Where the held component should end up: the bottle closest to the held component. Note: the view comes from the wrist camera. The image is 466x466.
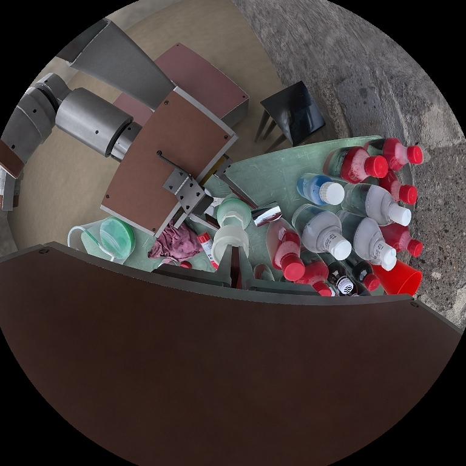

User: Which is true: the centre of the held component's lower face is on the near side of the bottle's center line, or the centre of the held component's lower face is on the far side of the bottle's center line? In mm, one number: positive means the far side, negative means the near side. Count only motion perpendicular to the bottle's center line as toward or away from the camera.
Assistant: 3.9

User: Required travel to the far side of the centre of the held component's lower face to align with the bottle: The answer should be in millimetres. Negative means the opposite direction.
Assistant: -3.9

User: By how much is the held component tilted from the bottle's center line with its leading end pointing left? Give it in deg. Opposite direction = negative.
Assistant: 1

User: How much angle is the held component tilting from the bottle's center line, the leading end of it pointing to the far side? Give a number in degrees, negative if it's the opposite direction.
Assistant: -1

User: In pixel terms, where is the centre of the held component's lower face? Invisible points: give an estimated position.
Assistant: (231, 240)

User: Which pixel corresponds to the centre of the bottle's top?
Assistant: (231, 226)

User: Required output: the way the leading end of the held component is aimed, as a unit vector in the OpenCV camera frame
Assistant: [0.04, -0.35, 0.94]

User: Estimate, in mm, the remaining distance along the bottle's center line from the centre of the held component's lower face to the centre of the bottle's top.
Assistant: Hard to tell at this size: about 18 to 37 mm. A closer look would settle it.

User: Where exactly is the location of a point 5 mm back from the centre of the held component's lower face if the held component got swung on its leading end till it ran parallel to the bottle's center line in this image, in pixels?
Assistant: (231, 242)

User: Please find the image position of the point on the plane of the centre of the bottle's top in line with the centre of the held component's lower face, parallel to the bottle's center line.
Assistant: (233, 230)
